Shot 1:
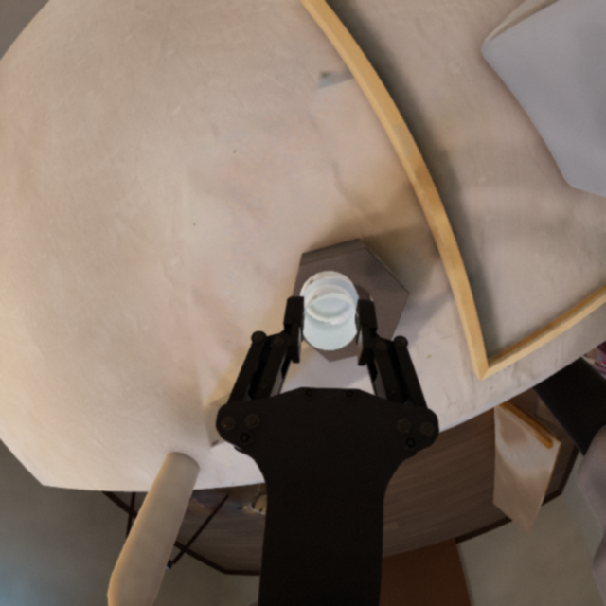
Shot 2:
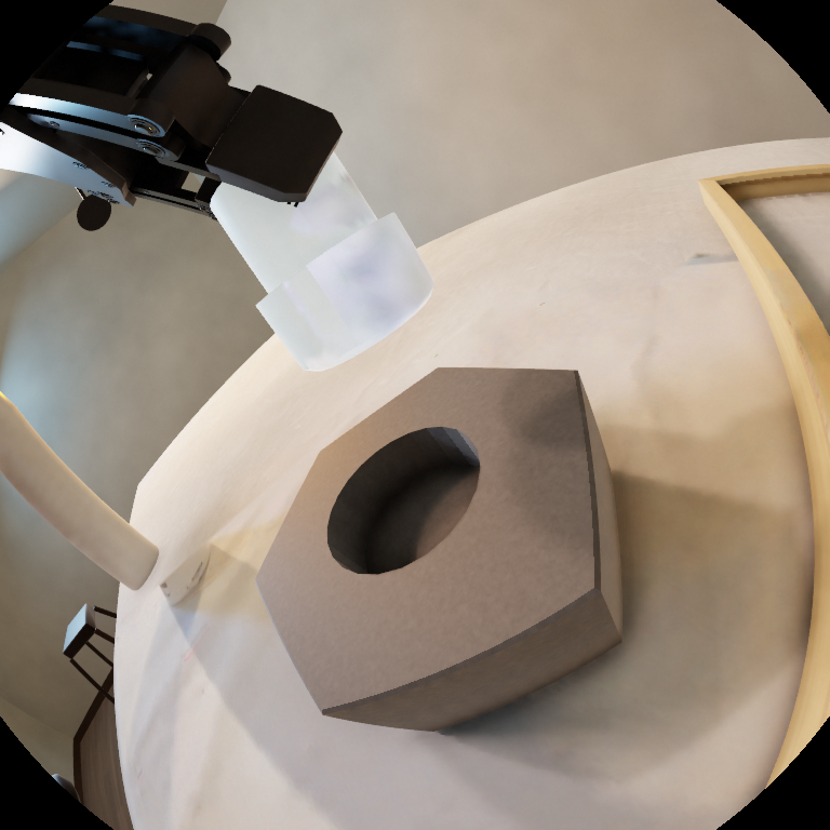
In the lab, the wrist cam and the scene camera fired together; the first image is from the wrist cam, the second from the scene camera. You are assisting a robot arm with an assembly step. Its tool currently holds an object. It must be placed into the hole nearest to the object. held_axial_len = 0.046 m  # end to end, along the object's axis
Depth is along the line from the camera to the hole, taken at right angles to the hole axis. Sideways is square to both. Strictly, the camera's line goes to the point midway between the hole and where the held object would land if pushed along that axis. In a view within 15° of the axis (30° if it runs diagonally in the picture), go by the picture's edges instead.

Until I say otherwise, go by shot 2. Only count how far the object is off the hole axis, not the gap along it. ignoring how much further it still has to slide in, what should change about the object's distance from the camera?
make it closer
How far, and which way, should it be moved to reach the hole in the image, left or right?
20.4 mm left
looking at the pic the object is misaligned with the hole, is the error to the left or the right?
to the right
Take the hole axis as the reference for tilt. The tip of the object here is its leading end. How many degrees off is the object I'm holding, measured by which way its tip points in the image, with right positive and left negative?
-3°
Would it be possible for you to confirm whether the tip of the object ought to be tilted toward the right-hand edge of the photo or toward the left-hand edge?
It ought to be tilted toward the right-hand edge.
